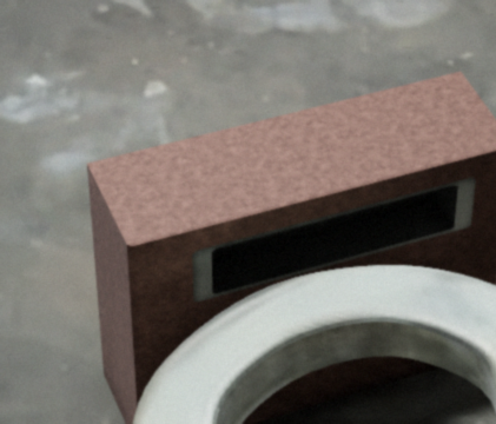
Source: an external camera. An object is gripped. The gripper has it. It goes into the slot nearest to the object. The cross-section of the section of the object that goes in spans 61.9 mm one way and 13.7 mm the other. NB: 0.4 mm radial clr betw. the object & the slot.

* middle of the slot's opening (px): [336, 238]
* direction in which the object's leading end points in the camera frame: [-0.40, -0.64, 0.65]
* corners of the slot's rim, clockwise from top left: [211, 249], [458, 184], [454, 228], [212, 294]
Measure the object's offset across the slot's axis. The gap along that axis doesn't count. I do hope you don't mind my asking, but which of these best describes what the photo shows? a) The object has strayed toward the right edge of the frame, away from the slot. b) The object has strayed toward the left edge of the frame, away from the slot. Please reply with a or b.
b
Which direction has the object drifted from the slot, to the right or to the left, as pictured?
It has drifted to the left.
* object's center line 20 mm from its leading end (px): [304, 364]
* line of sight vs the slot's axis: 48.8°
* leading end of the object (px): [271, 304]
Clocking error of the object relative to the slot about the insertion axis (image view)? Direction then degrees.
CCW 10.4 deg
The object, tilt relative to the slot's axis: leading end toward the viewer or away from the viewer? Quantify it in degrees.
0.6° toward
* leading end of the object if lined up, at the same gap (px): [353, 266]
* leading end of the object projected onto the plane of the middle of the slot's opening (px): [256, 275]
